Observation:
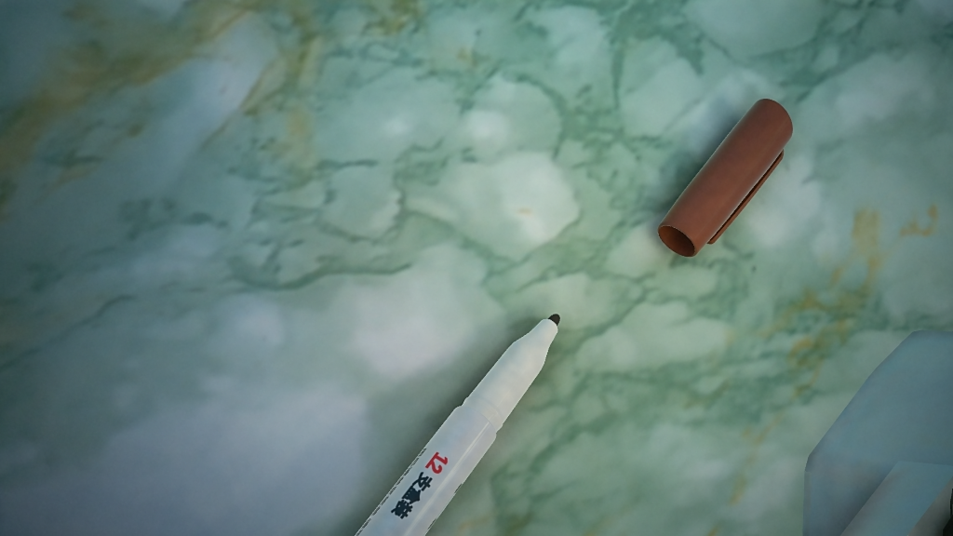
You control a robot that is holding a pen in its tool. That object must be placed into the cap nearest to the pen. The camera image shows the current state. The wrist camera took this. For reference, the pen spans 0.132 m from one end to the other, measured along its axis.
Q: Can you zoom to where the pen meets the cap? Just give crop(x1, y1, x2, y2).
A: crop(420, 80, 810, 470)
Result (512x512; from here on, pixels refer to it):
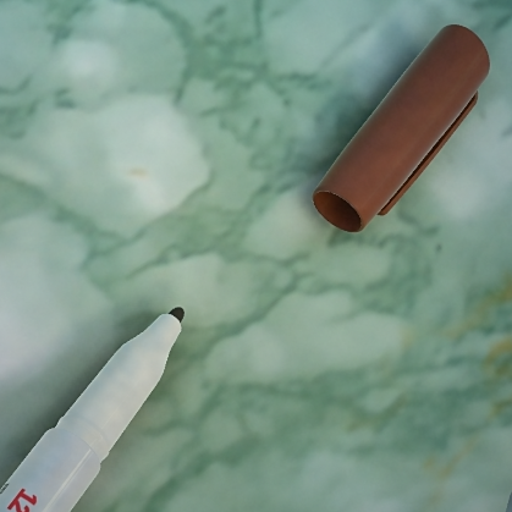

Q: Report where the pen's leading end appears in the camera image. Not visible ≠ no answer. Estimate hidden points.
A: [181, 308]

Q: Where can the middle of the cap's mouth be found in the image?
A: [337, 211]

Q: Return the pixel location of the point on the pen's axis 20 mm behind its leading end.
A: [117, 393]

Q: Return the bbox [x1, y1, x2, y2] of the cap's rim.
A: [314, 191, 361, 230]

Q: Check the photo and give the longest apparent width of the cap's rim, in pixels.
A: 55 px

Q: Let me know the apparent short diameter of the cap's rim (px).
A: 26 px

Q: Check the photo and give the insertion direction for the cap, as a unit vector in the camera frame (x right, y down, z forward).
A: [0.62, -0.70, 0.35]

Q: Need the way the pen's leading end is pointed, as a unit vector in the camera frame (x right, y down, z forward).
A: [0.54, -0.64, 0.55]

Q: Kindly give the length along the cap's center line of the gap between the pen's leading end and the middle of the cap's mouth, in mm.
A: 32 mm

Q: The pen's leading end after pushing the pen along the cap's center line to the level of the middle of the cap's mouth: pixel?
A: [291, 175]

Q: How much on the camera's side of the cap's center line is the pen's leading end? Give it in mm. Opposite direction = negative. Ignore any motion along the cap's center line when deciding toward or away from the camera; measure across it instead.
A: 0

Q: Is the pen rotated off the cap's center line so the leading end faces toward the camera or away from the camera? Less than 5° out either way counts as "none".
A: Away

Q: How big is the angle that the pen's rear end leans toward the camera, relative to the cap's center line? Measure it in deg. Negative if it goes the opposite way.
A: 13

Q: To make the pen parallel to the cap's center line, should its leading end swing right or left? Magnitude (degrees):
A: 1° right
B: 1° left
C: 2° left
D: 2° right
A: D

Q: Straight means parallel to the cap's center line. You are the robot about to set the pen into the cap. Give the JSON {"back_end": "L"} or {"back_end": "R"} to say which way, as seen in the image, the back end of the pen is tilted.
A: {"back_end": "R"}
